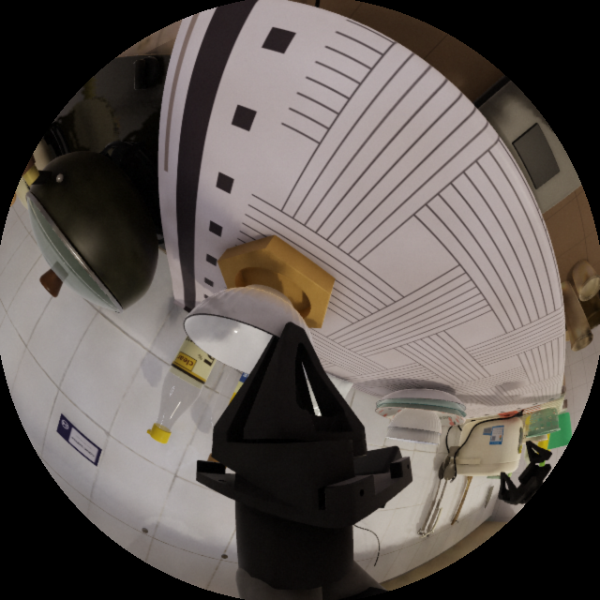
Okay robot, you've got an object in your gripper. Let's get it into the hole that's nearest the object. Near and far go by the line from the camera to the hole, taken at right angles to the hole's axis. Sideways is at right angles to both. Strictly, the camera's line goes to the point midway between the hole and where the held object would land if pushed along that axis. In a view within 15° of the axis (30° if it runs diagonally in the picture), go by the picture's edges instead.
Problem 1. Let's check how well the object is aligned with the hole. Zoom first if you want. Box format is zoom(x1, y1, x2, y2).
zoom(210, 220, 360, 370)
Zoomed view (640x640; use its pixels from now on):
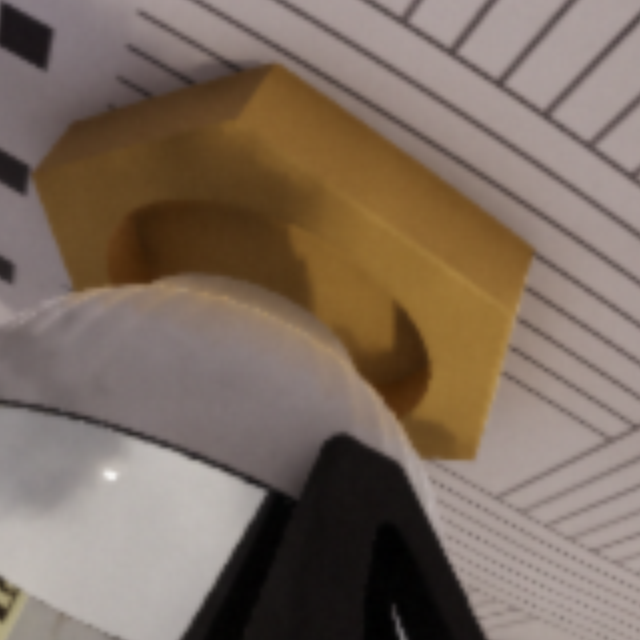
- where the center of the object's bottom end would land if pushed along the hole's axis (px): (261, 315)
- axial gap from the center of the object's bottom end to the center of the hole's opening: 12.5 mm
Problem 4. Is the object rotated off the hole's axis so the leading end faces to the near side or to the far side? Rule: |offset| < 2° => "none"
far side
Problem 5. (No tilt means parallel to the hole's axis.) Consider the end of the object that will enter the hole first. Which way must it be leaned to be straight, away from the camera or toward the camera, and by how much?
Toward the camera, 5°
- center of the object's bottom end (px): (239, 357)
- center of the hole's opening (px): (261, 327)
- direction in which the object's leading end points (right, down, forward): [0.22, -0.76, 0.60]
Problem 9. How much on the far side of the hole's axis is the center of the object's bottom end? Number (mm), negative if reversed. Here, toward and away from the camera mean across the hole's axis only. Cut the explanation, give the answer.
-5.2
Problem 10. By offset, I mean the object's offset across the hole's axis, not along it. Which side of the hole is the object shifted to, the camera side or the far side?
The camera side, 5.2 mm.
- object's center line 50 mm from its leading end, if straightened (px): (141, 553)
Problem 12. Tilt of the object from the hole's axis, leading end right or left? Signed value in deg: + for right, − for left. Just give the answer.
-4
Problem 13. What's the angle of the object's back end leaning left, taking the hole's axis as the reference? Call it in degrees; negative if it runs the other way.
-4
